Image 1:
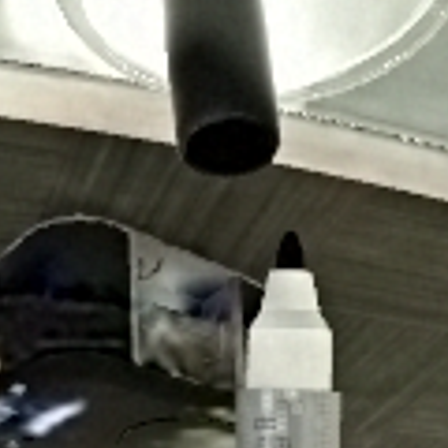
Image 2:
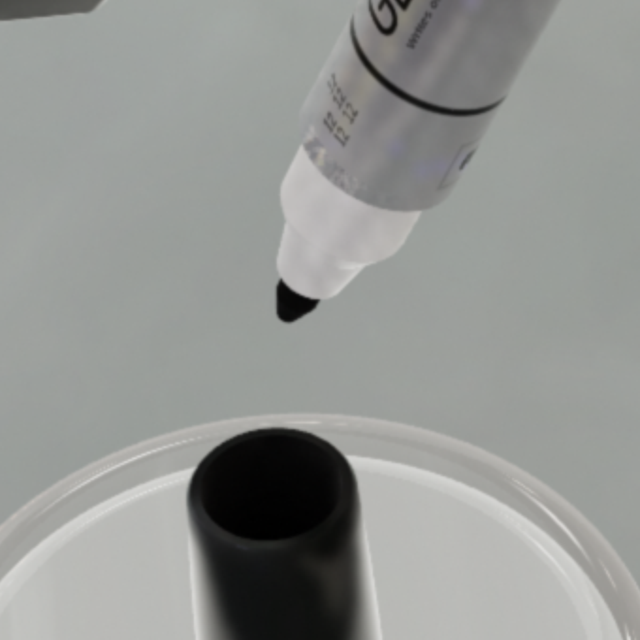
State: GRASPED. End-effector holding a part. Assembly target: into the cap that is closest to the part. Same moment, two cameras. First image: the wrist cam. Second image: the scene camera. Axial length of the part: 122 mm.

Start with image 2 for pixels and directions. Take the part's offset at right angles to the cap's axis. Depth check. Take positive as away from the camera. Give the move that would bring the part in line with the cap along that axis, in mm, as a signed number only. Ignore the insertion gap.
-8.4

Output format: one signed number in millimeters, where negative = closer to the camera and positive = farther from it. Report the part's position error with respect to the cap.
8.4

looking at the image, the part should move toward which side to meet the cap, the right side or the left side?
the left side

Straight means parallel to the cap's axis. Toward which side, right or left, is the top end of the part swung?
right
